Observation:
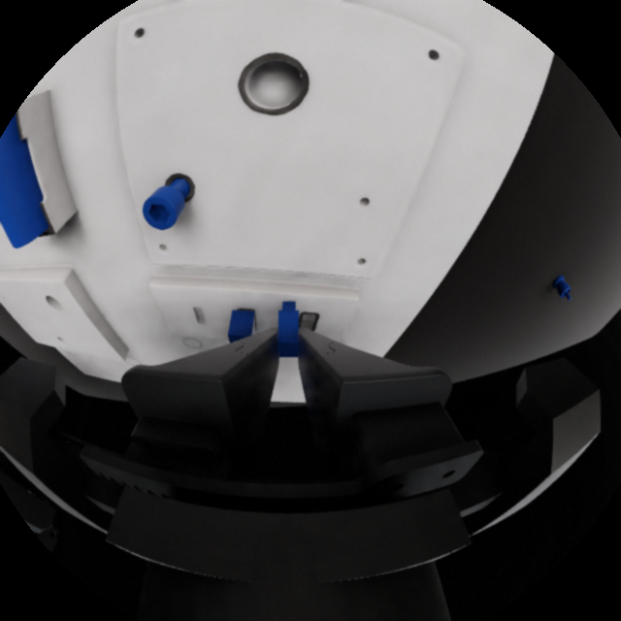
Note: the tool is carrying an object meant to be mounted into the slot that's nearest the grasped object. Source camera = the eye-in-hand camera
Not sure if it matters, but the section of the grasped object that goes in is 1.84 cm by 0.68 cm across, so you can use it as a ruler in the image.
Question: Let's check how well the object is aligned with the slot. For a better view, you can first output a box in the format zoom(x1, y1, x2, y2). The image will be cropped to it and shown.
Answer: zoom(230, 270, 350, 390)
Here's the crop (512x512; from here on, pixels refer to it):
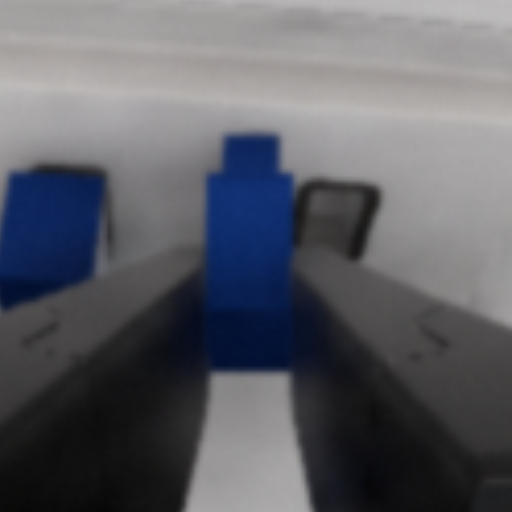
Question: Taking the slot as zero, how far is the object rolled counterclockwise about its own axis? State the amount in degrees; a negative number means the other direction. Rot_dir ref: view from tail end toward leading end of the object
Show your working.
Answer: Across its leading end, its midline runs from (226,194) to (279,194)
Matched to the slot, that would run from (226,191) to (278,196)
So it's rolled about 6° counterclockwise
Final answer: 6
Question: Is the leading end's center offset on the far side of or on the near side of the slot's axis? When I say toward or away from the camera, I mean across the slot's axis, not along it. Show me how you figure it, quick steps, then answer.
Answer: Leading end at (252,194), slot at (329,232)
Gap along the axis ≈ 2.6 mm
Pushed straight in, it lands at (252,178)
Its miss has a component of 55.6 px to the near side
Scale that way ≈ 4.43 px/mm
Offset = 55.6 / 4.43 = 12.6 mm
Final answer: Near side
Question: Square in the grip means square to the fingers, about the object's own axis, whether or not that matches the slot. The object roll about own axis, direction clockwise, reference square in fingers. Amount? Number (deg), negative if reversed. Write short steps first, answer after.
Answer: Across its leading end, its midline runs from (226,194) to (279,194)
Square in the fingers, that would run from (226,194) to (279,194)
So it's rolled about 0°
Final answer: 0
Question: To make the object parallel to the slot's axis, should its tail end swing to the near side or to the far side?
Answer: Far side
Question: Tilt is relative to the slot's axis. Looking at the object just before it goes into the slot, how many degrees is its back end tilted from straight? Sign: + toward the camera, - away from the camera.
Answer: +16°
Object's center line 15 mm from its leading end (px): (250,272)
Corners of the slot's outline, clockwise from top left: (312,188), (368,192), (344,271), (294,269)
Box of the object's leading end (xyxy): [224, 134, 279, 249]
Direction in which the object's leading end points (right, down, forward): [-0.05, -0.59, 0.81]
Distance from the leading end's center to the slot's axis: 16.2 mm
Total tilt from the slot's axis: 16°
